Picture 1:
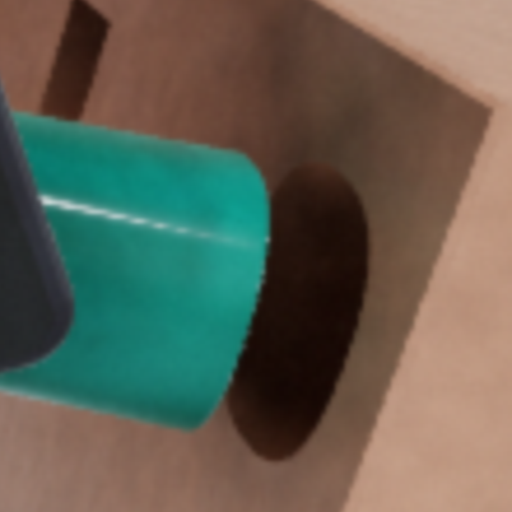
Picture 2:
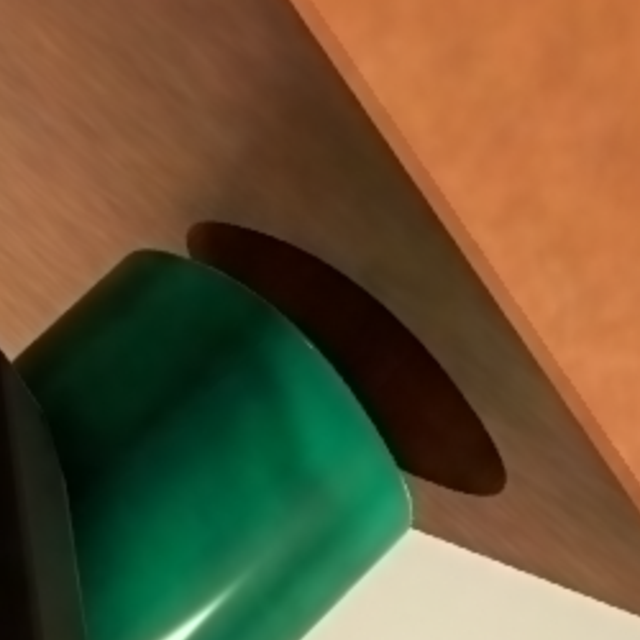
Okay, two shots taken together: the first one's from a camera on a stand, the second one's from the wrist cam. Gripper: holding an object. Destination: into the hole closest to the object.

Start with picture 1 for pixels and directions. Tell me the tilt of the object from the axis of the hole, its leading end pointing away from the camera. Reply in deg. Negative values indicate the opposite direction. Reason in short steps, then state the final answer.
Leading end at (215, 291)
10 mm back along its center line: (54, 259)
If it were straight, that would be at (57, 260)
The difference has a component of 3.8 px away from the camera
At about 4.53 px/mm, that's 3.8 / 4.53 = 0.8 mm
Its rear end leans asin(0.8 / 10) = 5° that way, so its leading end points towards the camera
=> -5
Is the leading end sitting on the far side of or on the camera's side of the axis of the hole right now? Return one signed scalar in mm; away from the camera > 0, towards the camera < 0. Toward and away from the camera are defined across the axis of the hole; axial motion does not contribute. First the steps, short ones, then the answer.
Picture 1: leading end at (215, 291), hole at (290, 309)
Picture 2: leading end at (269, 389), hole at (342, 360)
Let g be the gap along the axis, d the offset away from picture 1's camera, and s the offset downward in picture 1
s ≈ -0.2 mm
In picture 1 it looks 4.4 mm out along the axis: 0.93 g + 0.36 d = 4.4
In picture 2 it looks -1.8 mm across the axis (right is positive): -0.94 d - 0.33 s = -1.8
Solving: g = 4.0 mm, d = 2.0 mm
=> 2.0
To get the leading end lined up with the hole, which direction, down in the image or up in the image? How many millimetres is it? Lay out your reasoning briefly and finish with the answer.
Leading end at (215, 291), hole at (290, 309)
Gap along the axis ≈ 3.9 mm
Pushed straight in, it lands at (279, 304)
Its miss has a component of 3.5 px up in the image
Scale that way ≈ 15.28 px/mm
Offset = 3.5 / 15.28 = 0.2 mm
=> down, 0.2 mm
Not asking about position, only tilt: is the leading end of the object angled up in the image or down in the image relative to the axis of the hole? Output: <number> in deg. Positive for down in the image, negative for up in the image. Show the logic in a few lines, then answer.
Leading end at (215, 291)
10 mm back along its center line: (54, 259)
If it were straight, that would be at (57, 260)
The difference has a component of 0.9 px up in the image
At about 14.85 px/mm, that's 0.9 / 14.85 = 0.1 mm
Its rear end leans asin(0.1 / 10) = 1° that way, so its leading end points down in the image
=> 1
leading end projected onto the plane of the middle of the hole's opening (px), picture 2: (319, 332)
